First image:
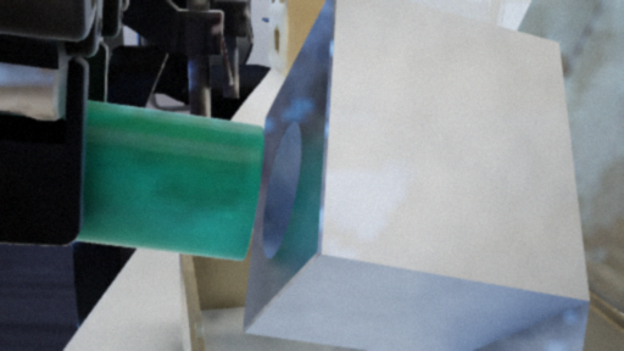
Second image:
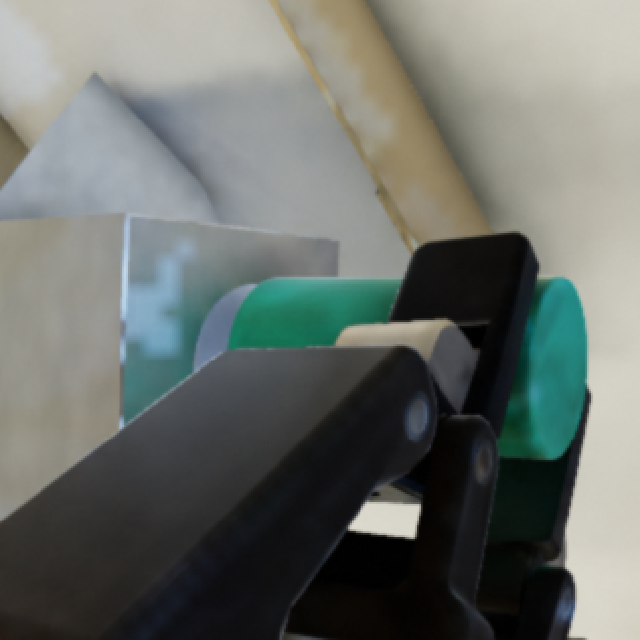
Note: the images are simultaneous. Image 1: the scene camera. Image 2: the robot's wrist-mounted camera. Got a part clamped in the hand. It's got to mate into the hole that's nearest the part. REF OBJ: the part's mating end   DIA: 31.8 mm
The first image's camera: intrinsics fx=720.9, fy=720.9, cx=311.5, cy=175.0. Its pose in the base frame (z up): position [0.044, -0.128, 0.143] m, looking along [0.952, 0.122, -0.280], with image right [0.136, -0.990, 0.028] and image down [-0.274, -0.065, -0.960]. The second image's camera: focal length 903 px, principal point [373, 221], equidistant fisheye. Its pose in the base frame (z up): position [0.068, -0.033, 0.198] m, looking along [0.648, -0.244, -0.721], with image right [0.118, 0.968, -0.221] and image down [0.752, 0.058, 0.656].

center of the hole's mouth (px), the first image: [280, 189]
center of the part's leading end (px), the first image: [253, 193]
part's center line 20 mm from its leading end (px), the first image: [167, 181]
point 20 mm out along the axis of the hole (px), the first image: [197, 173]
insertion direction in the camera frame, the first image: [0.95, 0.19, 0.25]
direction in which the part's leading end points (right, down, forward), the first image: [0.98, 0.14, 0.16]
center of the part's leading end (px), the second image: [275, 355]
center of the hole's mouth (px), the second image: [251, 364]
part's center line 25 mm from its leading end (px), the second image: [384, 362]
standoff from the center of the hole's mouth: 6.5 mm
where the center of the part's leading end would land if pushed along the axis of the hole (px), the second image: [251, 353]
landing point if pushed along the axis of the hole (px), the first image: [280, 198]
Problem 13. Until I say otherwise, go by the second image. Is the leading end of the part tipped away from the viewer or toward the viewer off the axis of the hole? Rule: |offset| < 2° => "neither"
toward
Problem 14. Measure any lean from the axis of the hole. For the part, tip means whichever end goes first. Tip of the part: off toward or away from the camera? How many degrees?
Toward, 6°
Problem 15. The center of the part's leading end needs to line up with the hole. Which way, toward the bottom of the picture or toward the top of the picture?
down
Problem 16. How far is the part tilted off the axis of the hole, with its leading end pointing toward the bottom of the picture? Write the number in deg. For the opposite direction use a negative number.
1
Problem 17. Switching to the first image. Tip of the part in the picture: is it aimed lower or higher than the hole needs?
higher
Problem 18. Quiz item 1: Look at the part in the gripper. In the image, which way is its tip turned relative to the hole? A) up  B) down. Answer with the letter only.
A
